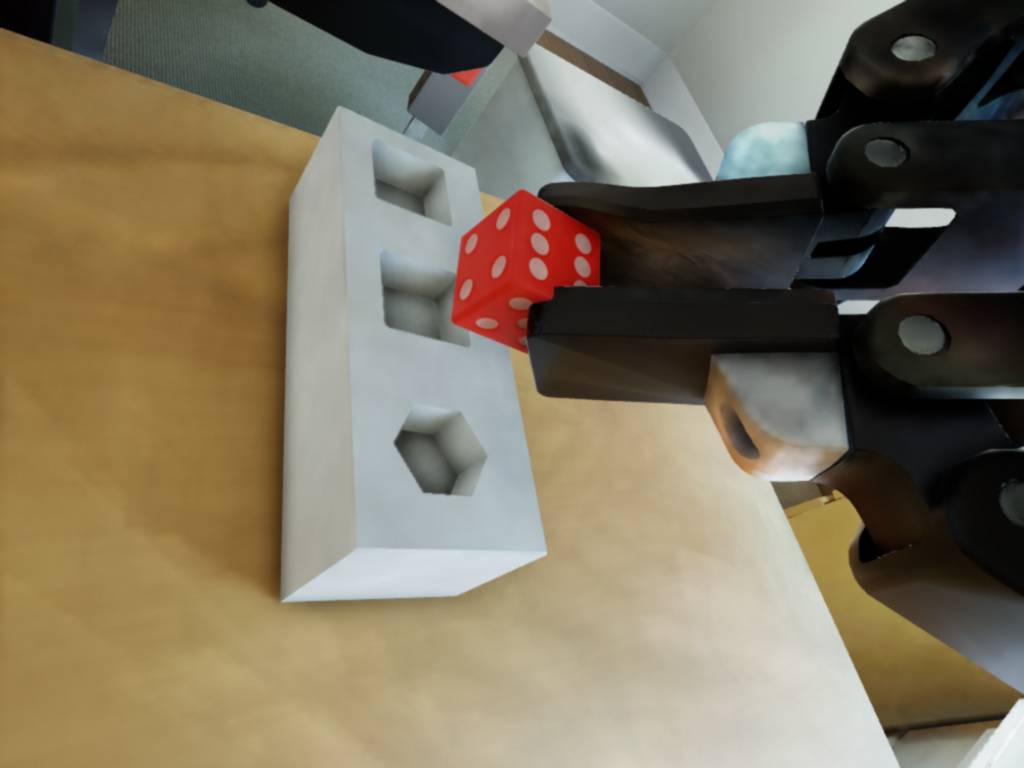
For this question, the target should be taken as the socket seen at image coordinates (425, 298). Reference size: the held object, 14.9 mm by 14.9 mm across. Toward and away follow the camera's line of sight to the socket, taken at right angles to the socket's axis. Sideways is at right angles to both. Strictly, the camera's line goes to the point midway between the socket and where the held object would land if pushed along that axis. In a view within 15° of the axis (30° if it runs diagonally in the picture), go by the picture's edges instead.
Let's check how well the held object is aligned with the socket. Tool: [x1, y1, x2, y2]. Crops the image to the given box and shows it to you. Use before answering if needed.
[240, 170, 680, 610]
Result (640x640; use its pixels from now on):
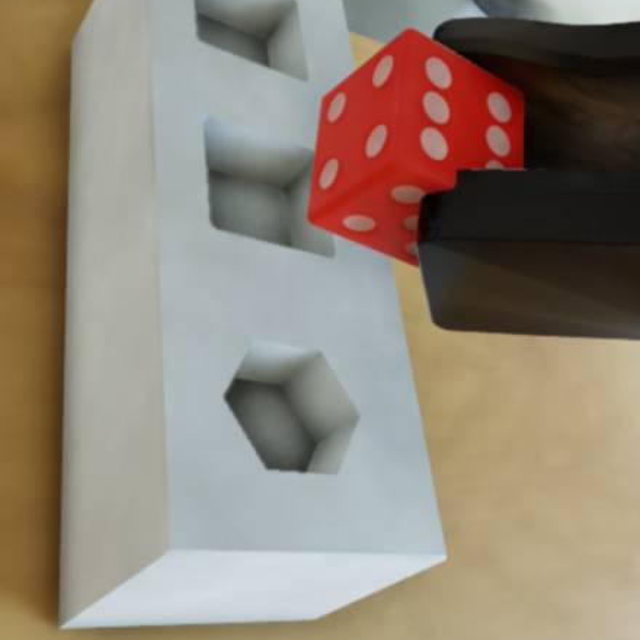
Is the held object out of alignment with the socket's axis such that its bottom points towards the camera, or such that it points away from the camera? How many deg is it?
away, 10.4 degrees
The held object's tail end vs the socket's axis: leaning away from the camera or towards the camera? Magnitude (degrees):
towards, 10.4 degrees
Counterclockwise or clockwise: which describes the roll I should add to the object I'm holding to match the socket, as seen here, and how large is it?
Counterclockwise, 6.7°.
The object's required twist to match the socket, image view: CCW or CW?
CCW
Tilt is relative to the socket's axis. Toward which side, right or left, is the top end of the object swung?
right
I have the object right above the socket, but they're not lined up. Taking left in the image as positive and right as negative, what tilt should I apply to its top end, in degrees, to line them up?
8.0°
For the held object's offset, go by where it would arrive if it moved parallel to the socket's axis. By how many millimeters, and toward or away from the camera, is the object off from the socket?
7.5 mm toward the camera.
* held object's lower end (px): (371, 185)
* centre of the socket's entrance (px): (269, 186)
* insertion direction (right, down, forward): [-0.59, 0.47, 0.65]
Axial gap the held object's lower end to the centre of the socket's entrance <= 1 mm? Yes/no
no
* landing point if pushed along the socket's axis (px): (290, 265)
